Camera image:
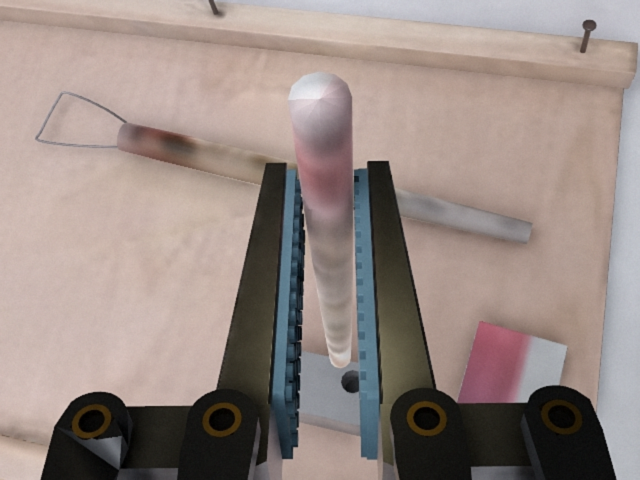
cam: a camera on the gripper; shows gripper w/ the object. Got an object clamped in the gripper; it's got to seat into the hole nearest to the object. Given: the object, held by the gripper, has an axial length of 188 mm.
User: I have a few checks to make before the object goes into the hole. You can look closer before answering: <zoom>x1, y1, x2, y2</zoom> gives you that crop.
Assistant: <zoom>300, 310, 400, 410</zoom>
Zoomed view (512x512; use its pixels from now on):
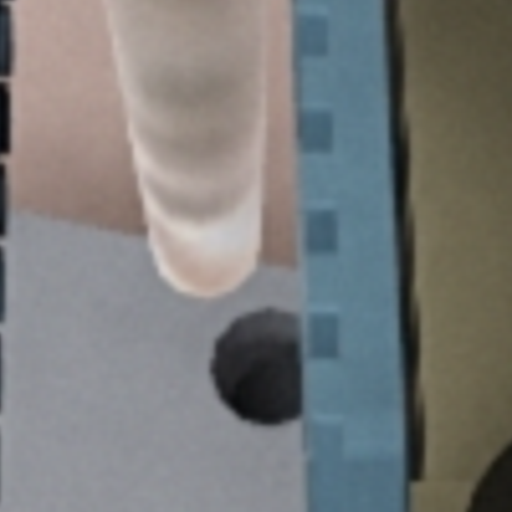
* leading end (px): (205,243)
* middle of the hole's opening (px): (269,366)
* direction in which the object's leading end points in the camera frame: [0.04, 0.38, 0.92]
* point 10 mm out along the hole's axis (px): (260,340)
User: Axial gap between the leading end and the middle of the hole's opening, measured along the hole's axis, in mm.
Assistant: Can't tell exactly from nearly end-on: roughly 24 to 59 mm. A side view would settle it.
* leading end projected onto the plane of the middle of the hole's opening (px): (241,343)
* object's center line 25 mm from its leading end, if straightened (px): (174,157)
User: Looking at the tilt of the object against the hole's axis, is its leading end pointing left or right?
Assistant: left
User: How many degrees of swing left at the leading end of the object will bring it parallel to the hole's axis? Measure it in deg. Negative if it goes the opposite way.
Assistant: -4
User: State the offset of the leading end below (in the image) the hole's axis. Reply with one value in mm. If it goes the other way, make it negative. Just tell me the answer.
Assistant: -2.1
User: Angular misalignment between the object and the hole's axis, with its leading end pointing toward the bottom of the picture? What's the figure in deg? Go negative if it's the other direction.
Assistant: -1
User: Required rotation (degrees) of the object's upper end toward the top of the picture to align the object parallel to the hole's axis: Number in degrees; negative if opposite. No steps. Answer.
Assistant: 1
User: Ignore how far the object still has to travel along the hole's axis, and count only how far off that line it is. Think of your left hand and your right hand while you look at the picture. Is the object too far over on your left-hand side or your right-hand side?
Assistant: It's too far over on the left-hand side.
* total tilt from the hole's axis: 4°
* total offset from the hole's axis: 3.2 mm
